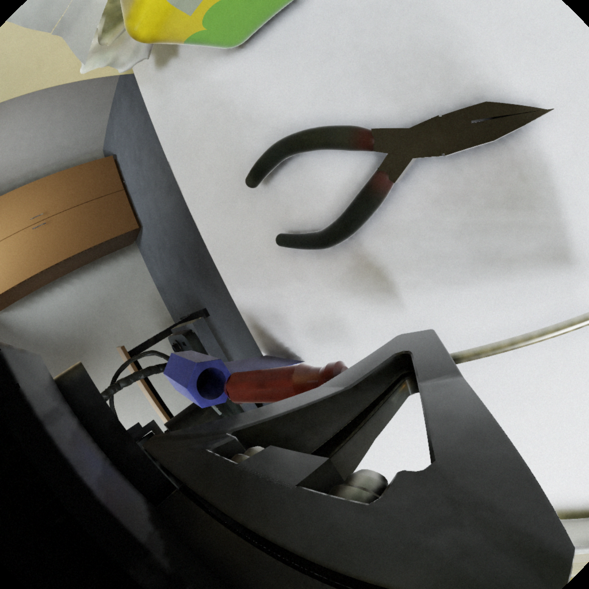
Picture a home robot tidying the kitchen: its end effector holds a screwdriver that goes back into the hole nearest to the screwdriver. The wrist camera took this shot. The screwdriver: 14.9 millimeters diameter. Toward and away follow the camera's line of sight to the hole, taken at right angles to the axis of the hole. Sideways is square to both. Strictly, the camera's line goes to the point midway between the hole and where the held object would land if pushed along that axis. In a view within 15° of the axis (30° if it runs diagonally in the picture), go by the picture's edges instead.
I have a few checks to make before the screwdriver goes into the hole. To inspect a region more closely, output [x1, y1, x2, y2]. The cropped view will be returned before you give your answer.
[180, 340, 350, 510]
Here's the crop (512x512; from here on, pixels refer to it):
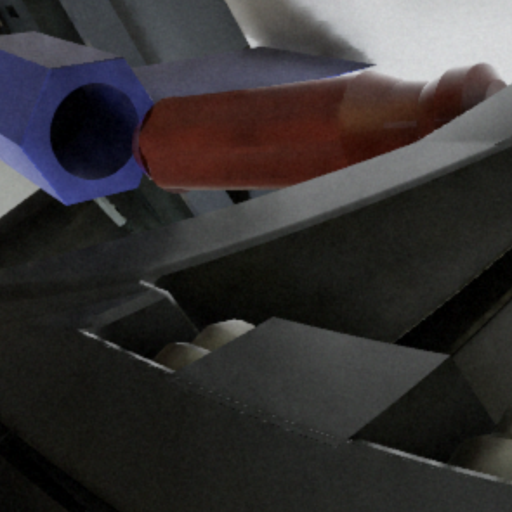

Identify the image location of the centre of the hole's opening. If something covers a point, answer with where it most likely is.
(95, 131)

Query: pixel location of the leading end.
(153, 145)

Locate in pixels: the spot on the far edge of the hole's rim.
(135, 149)

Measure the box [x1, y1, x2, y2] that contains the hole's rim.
[50, 82, 139, 179]

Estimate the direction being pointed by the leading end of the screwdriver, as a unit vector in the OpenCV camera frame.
[-0.78, 0.27, 0.56]

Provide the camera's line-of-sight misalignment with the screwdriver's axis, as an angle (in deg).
39 deg

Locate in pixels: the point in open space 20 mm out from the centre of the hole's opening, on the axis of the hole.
(157, 159)

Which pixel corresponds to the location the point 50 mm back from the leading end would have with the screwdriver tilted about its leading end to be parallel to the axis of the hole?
(387, 232)

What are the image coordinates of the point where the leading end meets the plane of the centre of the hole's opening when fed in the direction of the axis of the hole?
(121, 132)

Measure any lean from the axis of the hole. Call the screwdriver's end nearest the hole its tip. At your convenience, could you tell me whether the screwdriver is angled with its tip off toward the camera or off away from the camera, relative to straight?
Toward

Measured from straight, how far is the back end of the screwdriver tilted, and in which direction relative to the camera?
3°, away from the camera

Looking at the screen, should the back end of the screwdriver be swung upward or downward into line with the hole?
downward

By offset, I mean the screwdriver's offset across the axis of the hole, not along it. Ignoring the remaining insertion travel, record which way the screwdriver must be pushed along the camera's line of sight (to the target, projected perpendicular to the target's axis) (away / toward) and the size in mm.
Toward, 4.5 mm

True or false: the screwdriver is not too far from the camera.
False

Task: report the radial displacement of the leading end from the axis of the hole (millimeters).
4.8 mm
